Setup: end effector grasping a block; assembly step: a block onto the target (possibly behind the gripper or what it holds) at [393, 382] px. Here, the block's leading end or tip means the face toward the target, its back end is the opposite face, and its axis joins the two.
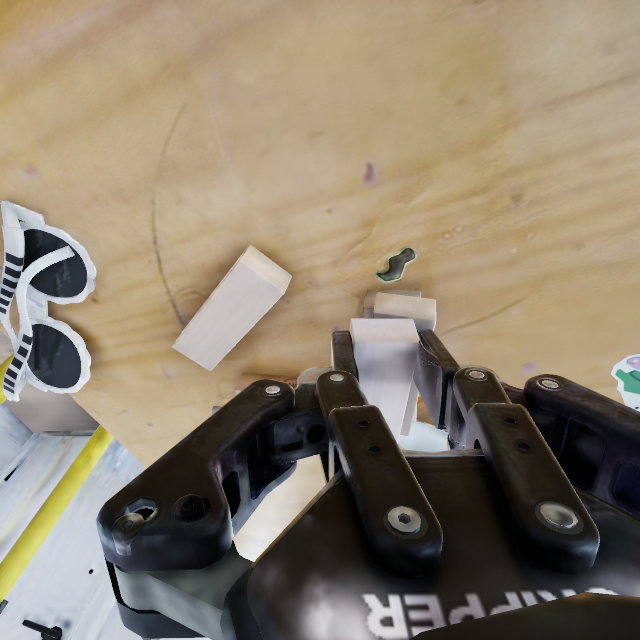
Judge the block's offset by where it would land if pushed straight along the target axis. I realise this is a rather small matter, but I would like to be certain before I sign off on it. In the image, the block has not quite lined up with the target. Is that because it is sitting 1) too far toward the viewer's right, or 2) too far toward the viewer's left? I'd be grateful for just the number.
2
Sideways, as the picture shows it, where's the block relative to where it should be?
Too far left
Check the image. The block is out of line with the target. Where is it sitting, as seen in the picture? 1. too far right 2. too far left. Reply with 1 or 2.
2
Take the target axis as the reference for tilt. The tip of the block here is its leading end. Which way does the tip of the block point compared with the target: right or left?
Left
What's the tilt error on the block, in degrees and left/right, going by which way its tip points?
13° left
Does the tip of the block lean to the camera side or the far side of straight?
It leans to the far side, by 2°.
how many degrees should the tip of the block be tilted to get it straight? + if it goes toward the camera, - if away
+2°
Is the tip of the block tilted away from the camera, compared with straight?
Yes
